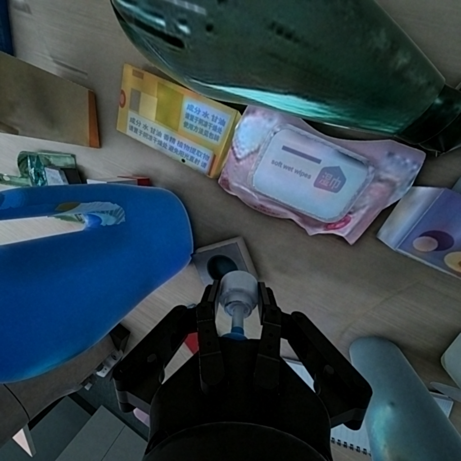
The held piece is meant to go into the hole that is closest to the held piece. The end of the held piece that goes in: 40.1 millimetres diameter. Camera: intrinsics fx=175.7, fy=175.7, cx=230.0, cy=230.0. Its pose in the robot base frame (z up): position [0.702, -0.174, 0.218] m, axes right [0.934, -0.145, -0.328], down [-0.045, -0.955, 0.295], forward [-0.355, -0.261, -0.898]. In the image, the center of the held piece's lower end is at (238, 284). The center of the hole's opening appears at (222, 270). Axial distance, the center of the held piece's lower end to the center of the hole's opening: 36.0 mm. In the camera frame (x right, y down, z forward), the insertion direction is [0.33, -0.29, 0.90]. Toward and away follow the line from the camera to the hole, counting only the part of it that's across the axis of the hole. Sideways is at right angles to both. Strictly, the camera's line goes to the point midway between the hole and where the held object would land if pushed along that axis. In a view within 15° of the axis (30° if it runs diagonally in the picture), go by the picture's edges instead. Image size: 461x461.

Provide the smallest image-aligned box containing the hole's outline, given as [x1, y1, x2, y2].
[208, 256, 236, 283]
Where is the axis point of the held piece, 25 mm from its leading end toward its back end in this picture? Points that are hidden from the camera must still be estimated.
(238, 303)
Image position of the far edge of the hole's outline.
(216, 280)
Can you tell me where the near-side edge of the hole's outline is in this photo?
(228, 259)
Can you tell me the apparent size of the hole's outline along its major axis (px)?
31
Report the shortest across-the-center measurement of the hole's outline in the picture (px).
25
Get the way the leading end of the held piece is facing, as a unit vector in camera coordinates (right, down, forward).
[0.06, -0.46, 0.89]
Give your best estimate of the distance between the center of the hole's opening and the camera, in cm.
24.3 cm
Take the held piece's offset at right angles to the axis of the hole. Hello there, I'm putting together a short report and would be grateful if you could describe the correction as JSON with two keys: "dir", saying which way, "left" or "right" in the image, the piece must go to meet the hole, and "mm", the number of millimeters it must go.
{"dir": "left", "mm": 26}
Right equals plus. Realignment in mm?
-26 mm
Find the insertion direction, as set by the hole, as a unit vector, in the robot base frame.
[0.00, 0.00, -1.00]
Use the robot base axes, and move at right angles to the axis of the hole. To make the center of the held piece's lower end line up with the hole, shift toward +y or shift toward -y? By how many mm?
4 mm -y
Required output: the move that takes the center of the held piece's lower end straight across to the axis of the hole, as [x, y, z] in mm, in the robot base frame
[-34.9, -4.0, 0.0]
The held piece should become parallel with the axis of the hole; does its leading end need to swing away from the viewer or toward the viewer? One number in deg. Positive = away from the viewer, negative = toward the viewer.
+1.1
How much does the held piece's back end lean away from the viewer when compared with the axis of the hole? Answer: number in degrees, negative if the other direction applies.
+1.1
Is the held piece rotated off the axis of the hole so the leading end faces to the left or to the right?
left
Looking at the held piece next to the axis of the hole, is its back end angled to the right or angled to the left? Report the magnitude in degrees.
18.0° right
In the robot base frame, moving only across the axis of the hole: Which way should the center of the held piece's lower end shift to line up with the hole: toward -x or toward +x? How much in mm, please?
35 mm -x
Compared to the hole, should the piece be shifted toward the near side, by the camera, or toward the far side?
Toward the far side, 24 mm.
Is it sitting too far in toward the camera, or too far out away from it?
Too far in toward the camera
